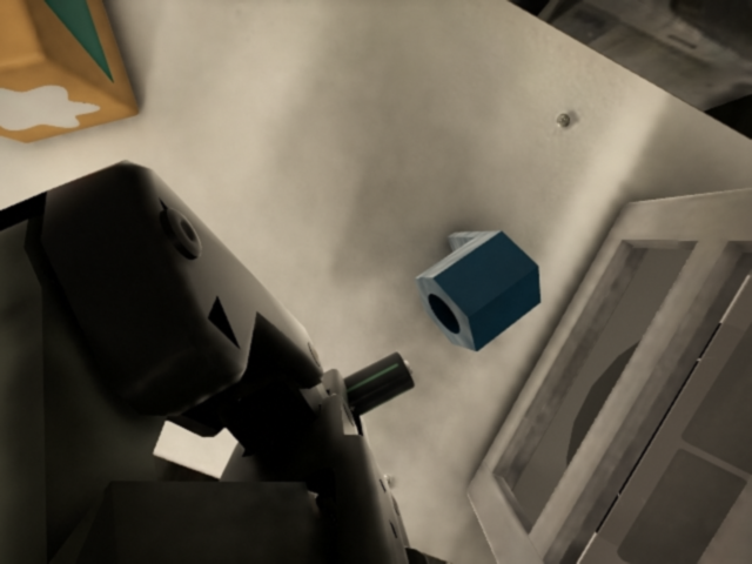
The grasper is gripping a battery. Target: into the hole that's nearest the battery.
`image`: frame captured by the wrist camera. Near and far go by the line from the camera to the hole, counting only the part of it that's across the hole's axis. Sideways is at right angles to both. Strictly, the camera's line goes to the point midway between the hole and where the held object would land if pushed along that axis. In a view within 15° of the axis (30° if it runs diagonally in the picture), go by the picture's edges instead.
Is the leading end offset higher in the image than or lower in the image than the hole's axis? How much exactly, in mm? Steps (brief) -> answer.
Leading end at (409, 366), hole at (443, 313)
Gap along the axis ≈ 22.1 mm
Pushed straight in, it lands at (456, 331)
Its miss has a component of 22.0 px down in the image
Scale that way ≈ 2.73 px/mm
Offset = 22.0 / 2.73 = 8.1 mm
=> lower, 8.1 mm
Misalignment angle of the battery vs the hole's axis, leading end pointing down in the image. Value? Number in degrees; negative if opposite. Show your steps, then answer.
Leading end at (409, 366)
20 mm back along its center line: (359, 392)
If it were straight, that would be at (363, 400)
The difference has a component of 9.2 px up in the image
At about 2.94 px/mm, that's 9.2 / 2.94 = 3.1 mm
Its tail end leans asin(3.1 / 20) = 9° that way, so its leading end points down in the image
=> 9
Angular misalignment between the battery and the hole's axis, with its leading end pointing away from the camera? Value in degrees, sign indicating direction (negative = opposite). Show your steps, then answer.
If it were straight, the battery would be seen about 80° from end-on
It's seen about 87° from end-on
Its tail end leans 87 - 80 = 7° away from the camera, so its leading end points towards the camera
=> -7
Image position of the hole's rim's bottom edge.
(458, 333)
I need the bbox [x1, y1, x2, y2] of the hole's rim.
[428, 293, 460, 333]
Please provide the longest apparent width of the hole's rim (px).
49 px
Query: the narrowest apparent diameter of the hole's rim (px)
16 px
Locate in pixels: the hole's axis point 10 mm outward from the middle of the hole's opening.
(422, 328)
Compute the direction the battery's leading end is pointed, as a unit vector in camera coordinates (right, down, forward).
[0.90, -0.44, 0.07]
